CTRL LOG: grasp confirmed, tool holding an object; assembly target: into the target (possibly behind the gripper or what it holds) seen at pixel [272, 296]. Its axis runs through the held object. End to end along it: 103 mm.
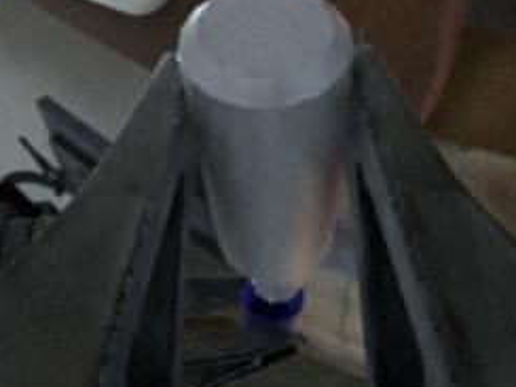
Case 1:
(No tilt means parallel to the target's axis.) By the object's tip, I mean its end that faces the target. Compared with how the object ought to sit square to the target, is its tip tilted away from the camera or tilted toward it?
Away from the camera

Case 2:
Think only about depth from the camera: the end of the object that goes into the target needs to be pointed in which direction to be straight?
Toward the camera

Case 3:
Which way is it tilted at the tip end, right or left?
right

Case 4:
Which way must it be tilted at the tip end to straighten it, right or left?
left

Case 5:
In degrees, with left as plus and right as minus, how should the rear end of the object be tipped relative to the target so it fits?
-5°
